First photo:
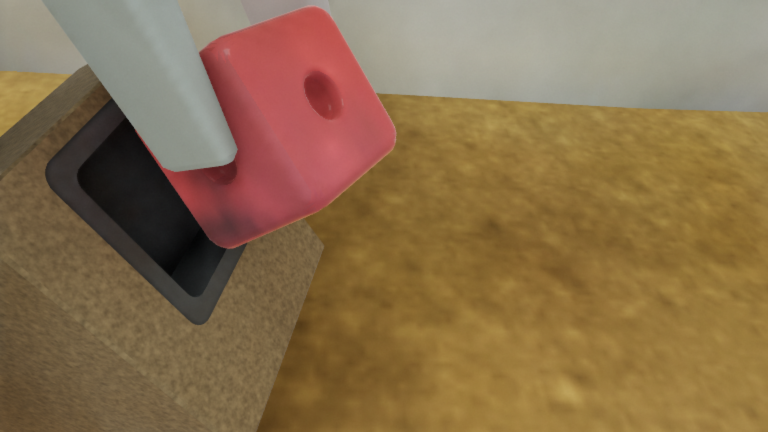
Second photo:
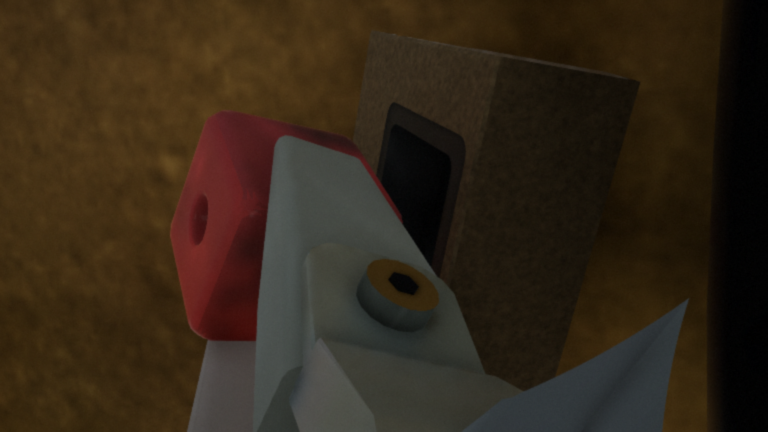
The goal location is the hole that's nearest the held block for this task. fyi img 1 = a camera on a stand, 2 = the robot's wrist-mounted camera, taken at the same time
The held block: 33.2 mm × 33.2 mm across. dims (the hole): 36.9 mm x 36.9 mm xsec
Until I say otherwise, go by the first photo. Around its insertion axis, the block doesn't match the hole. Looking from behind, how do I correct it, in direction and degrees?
Counter-clockwise by 18°
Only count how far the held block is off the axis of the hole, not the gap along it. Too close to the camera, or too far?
Too far.
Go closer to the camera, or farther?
Closer.
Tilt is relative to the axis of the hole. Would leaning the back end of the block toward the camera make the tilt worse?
Yes
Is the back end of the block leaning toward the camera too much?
Yes
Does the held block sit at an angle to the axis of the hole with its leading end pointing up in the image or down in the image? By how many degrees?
Down, 7°
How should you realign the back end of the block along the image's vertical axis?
Tilt it down
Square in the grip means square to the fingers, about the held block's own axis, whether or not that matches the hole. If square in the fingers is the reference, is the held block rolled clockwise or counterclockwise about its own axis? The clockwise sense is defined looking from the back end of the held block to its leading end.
Clockwise
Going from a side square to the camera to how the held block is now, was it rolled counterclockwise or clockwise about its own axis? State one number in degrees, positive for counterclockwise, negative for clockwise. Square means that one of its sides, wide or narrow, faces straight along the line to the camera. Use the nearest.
-1
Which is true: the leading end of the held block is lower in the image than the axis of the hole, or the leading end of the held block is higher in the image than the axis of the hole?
Higher
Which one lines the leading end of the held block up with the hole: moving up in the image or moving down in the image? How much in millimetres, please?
Down, 3.0 mm
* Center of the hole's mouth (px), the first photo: (179, 187)
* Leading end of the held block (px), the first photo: (224, 157)
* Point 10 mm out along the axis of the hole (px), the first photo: (212, 175)
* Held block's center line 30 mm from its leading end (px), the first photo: (314, 101)
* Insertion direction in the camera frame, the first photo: [-0.87, 0.23, 0.44]
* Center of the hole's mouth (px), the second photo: (403, 219)
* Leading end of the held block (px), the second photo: (350, 237)
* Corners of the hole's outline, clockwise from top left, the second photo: (392, 121), (454, 158), (416, 334), (366, 263)
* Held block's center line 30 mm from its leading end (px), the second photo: (214, 221)
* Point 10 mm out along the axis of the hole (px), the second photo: (360, 215)
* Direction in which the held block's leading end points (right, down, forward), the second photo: [0.83, 0.12, 0.54]
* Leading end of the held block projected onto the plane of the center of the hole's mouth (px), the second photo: (401, 240)
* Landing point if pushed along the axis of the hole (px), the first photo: (185, 171)
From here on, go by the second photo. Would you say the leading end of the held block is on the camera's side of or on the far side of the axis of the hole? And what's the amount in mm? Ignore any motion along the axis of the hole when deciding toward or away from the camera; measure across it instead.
Far side, 0.5 mm
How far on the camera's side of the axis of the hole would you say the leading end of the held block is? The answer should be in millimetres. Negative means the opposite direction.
-0.5
